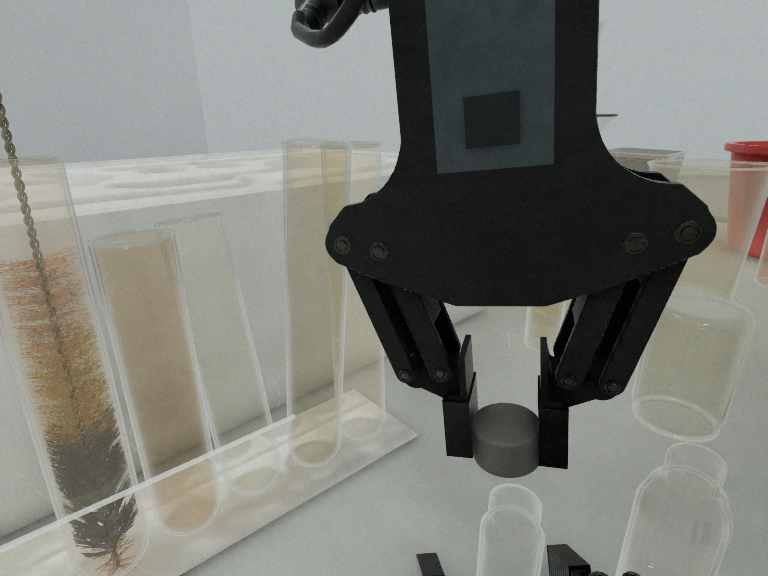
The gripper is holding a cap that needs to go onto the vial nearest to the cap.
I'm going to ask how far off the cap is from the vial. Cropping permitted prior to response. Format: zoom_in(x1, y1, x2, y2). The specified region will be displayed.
zoom_in(420, 400, 580, 560)
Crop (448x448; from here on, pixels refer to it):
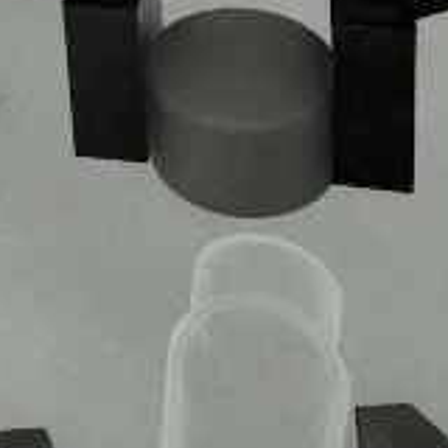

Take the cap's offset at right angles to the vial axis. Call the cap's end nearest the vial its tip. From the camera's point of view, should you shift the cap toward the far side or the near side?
The near side

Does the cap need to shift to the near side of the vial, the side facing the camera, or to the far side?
near

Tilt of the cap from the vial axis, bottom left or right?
Right

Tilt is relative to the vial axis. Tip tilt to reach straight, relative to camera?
3° toward the camera.

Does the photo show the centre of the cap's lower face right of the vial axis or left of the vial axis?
Left

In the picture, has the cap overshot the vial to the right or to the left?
It has overshot to the left.

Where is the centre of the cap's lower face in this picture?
[243, 152]

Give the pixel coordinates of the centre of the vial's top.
[267, 276]

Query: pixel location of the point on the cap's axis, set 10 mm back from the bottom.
[240, 78]

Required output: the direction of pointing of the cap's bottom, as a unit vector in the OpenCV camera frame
[0.12, 0.92, 0.36]

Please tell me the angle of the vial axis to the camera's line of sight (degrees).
47°

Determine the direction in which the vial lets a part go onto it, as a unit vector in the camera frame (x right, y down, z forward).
[0.01, 0.94, 0.35]

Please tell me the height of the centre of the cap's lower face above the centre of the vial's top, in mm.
15.7 mm

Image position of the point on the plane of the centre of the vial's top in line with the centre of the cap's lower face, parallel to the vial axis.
[232, 264]

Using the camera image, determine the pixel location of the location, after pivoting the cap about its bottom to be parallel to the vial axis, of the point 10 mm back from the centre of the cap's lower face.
[250, 76]

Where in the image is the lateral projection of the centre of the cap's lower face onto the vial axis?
[279, 164]
